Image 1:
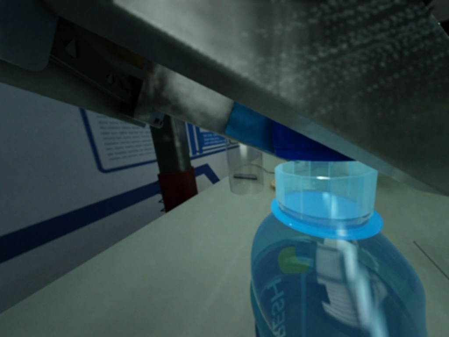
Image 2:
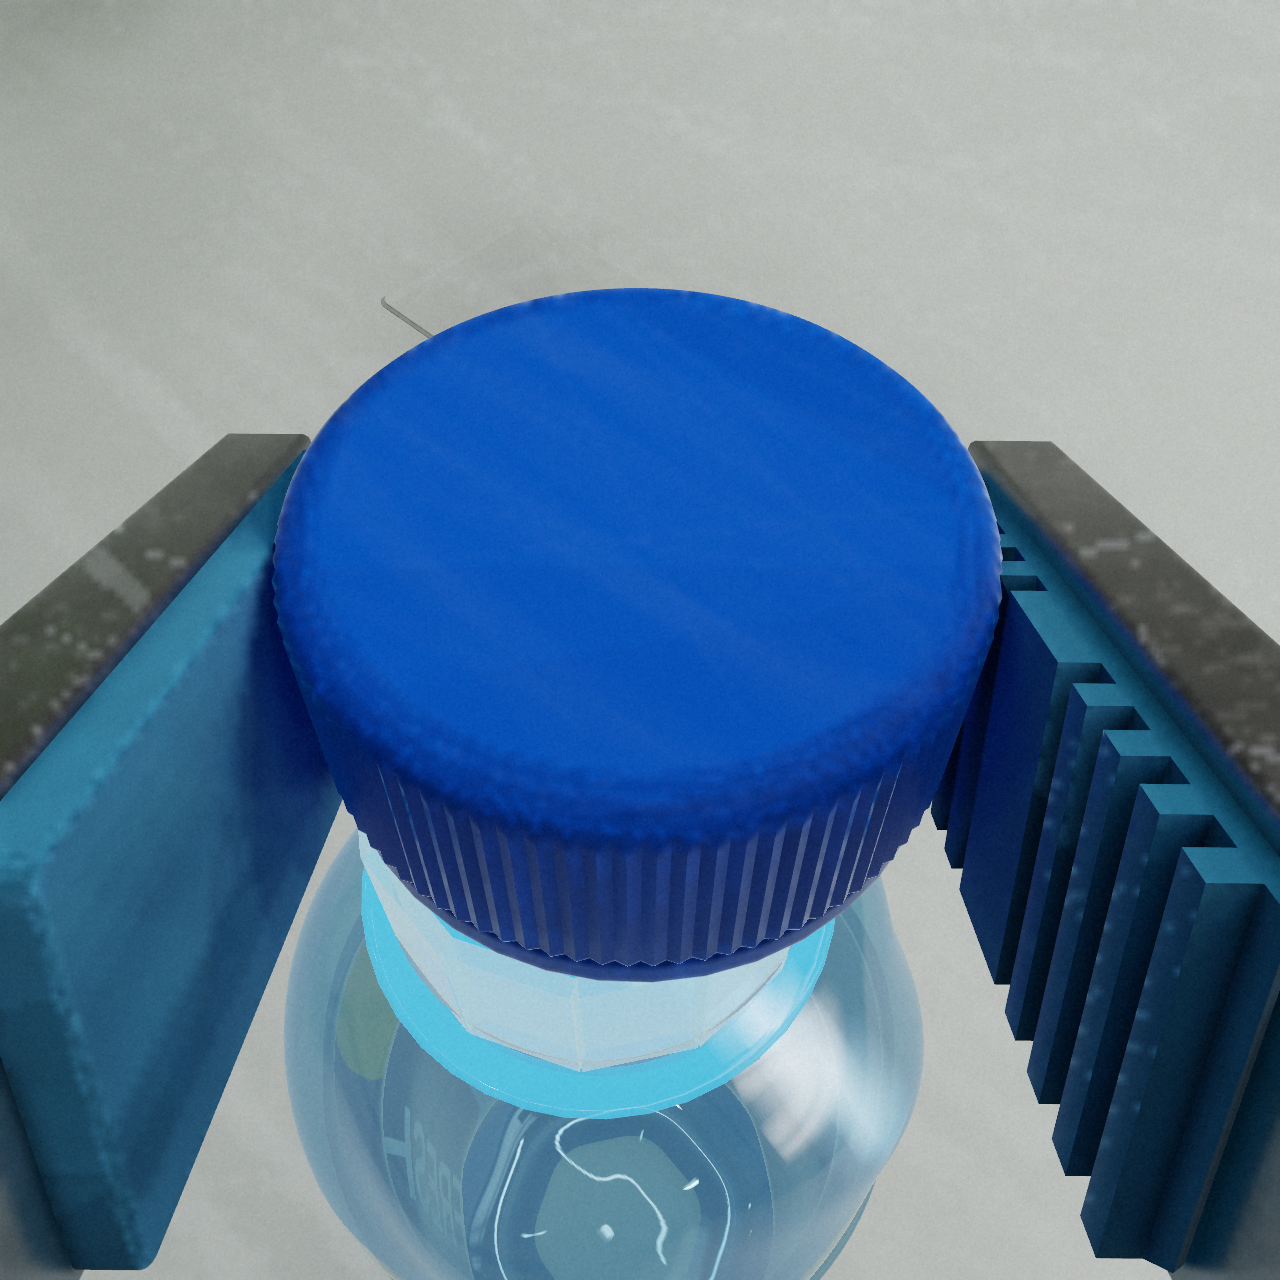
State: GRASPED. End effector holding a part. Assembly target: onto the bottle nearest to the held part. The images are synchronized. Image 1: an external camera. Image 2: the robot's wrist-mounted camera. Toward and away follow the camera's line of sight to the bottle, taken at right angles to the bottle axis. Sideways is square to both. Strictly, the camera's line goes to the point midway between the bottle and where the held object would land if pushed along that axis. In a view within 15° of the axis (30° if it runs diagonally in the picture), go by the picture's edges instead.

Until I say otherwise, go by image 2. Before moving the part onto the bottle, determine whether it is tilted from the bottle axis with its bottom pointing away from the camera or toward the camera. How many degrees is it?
toward, 1 degree
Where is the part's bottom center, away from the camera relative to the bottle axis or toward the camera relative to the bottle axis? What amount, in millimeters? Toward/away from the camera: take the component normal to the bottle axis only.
away, 0.8 mm
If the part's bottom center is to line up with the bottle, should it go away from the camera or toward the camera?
toward
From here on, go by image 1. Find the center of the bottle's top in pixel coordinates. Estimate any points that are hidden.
(318, 166)
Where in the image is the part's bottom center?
(326, 153)
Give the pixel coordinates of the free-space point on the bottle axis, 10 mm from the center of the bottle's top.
(318, 143)
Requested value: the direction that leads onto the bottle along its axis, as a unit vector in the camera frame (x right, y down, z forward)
[0.12, 0.97, 0.21]
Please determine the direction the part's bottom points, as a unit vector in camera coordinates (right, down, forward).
[0.09, 0.98, 0.20]
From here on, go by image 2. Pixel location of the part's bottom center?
(637, 702)
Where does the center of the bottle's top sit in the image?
(594, 757)
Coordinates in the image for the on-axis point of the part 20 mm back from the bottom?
(637, 504)
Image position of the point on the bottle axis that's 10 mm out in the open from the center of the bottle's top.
(590, 682)
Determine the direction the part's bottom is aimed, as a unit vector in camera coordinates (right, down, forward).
[0.00, 0.60, 0.80]
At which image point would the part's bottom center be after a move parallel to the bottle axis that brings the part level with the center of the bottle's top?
(636, 746)
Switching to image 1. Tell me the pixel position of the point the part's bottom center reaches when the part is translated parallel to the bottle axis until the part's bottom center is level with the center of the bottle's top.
(326, 167)
